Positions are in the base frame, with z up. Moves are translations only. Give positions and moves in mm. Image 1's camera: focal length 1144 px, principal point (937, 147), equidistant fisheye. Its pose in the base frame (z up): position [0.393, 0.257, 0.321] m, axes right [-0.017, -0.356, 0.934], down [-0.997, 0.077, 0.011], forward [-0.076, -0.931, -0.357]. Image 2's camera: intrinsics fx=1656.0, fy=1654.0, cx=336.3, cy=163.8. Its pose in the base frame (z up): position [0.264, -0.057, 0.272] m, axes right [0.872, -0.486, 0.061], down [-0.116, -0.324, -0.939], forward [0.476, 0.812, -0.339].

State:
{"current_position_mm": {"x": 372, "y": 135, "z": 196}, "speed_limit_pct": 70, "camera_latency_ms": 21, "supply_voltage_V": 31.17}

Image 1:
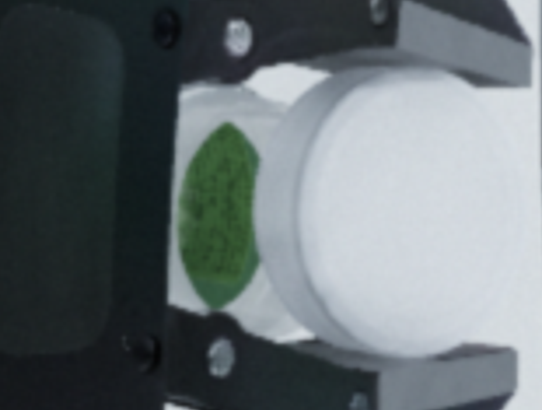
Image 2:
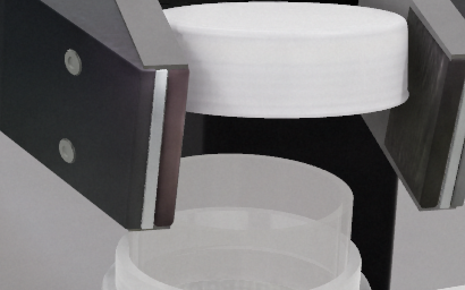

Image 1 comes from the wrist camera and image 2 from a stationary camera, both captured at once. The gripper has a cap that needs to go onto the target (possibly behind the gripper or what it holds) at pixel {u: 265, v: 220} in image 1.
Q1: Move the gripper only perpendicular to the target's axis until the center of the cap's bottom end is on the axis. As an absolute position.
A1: {"x": 370, "y": 142, "z": 196}
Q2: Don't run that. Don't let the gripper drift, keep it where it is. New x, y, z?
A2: {"x": 372, "y": 135, "z": 196}
